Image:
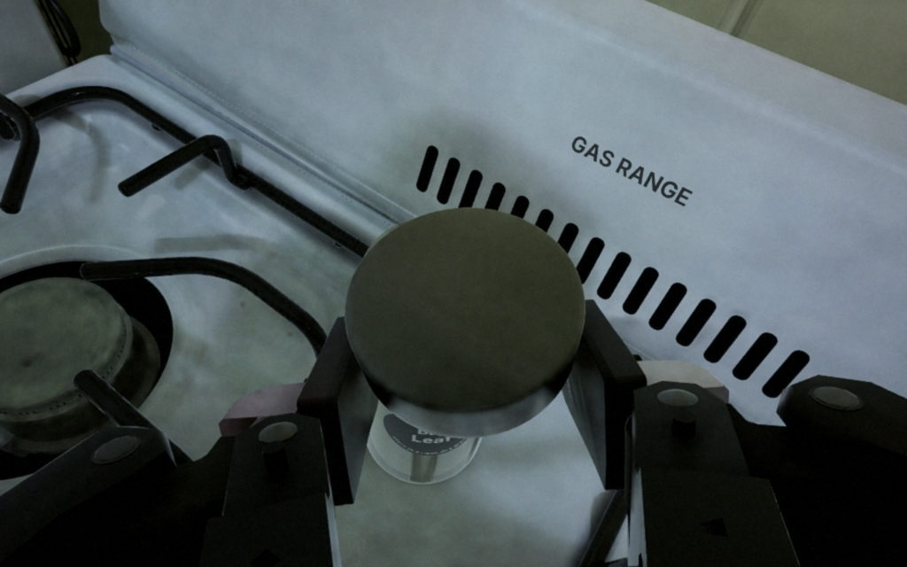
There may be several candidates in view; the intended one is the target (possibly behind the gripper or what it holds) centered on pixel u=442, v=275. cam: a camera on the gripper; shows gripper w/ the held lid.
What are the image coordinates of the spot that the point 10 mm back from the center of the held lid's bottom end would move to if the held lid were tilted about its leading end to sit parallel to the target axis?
[472, 305]
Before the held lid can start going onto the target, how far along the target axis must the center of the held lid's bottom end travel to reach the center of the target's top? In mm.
5.3 mm
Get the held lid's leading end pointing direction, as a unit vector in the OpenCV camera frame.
[0.06, 0.56, 0.83]
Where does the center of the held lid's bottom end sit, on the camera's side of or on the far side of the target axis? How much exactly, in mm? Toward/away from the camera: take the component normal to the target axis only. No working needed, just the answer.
camera's side, 17.8 mm
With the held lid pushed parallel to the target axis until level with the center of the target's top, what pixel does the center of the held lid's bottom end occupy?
[463, 346]
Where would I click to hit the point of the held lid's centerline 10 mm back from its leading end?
[464, 307]
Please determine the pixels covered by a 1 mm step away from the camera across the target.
3.4
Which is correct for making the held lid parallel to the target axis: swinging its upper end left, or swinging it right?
right
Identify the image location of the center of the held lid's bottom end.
[466, 333]
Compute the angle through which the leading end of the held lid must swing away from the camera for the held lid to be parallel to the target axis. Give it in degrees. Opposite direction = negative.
-4
